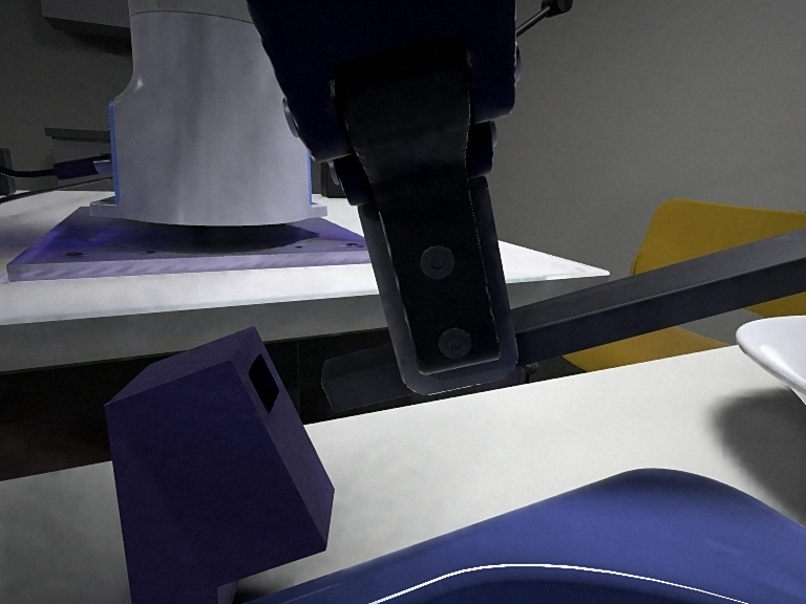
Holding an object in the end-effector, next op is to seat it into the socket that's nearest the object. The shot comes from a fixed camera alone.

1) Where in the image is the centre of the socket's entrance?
[264, 382]
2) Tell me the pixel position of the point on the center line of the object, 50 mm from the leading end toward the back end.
[564, 322]
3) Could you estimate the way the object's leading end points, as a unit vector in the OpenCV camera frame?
[-0.96, 0.27, 0.07]
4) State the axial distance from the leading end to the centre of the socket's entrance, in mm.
13.0 mm
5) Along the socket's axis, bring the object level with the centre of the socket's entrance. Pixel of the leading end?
[271, 406]
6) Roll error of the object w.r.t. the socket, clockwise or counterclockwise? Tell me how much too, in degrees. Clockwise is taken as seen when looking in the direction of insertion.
Counterclockwise, 9 deg
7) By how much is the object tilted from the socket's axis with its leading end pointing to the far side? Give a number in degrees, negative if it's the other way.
0
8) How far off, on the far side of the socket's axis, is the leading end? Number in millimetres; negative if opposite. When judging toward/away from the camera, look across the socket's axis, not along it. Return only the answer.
-0.8
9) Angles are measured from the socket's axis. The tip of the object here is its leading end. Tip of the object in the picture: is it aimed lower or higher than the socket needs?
higher
